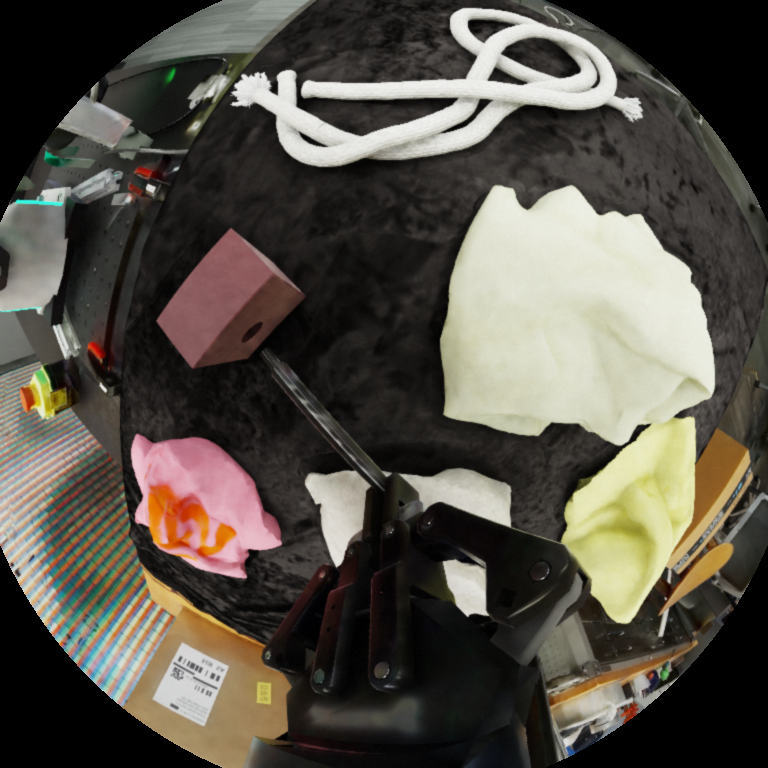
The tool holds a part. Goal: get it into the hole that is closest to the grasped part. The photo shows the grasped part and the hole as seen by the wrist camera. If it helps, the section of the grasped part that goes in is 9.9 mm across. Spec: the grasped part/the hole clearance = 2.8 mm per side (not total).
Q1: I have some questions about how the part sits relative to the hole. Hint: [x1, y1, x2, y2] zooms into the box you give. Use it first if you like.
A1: [210, 310, 330, 430]
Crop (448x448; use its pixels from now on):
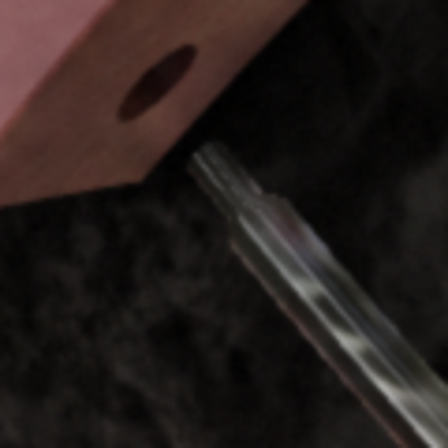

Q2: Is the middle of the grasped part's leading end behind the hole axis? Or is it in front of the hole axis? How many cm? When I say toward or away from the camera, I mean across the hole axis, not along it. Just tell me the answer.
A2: in front, 0.2 cm

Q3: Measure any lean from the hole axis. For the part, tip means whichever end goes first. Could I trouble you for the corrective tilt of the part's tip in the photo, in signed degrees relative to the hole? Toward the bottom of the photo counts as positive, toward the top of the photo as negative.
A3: +3.9°

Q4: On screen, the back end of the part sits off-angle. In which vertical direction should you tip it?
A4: Up

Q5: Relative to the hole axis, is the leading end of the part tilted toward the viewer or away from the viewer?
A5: away

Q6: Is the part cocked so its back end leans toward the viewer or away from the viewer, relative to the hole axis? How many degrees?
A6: toward, 6.3°

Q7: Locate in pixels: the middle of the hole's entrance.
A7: [157, 83]

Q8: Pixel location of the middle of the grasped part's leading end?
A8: [203, 154]

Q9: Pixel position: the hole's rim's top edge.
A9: [196, 46]

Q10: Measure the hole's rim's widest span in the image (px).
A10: 108 px

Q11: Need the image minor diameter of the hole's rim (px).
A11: 30 px

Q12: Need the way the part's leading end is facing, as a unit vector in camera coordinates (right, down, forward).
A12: [-0.66, -0.75, -0.03]

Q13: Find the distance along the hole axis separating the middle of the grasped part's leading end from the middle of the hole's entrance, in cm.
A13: 1.3 cm

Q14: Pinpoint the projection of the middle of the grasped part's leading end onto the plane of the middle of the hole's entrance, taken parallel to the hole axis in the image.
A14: [145, 90]

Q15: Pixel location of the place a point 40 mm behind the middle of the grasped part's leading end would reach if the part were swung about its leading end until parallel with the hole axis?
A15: [397, 356]

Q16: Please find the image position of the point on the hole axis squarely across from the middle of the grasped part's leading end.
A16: [215, 146]
